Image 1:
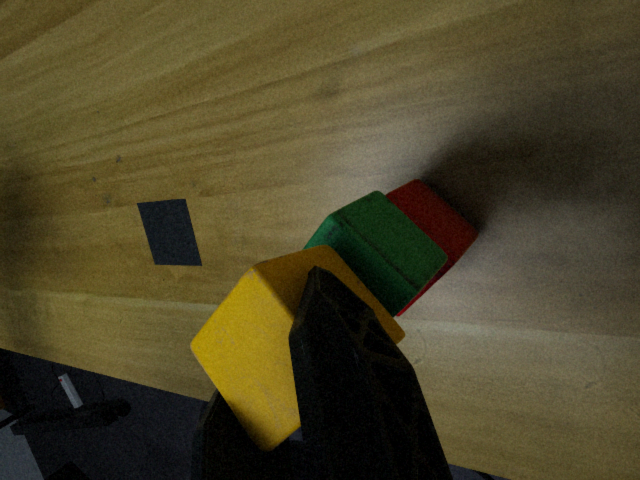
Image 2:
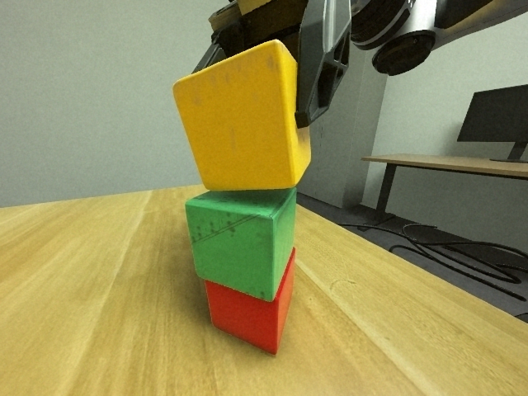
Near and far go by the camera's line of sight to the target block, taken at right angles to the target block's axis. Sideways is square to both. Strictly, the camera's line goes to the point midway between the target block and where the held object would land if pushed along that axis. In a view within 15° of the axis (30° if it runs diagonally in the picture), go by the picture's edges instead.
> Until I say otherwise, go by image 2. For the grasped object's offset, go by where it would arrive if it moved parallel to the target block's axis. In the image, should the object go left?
Yes
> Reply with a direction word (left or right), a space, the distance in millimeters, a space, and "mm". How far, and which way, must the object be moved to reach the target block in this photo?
left 8.0 mm
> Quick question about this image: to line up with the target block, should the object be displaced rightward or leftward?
It should be displaced leftward.
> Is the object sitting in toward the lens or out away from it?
out
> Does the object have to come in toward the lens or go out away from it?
in
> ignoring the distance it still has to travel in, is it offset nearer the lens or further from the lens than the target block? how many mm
further from the lens, 3.2 mm
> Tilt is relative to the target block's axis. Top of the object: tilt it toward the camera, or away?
Away
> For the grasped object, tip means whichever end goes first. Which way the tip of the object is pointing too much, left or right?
It points too much to the right.
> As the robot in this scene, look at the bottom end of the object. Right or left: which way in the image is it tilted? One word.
right
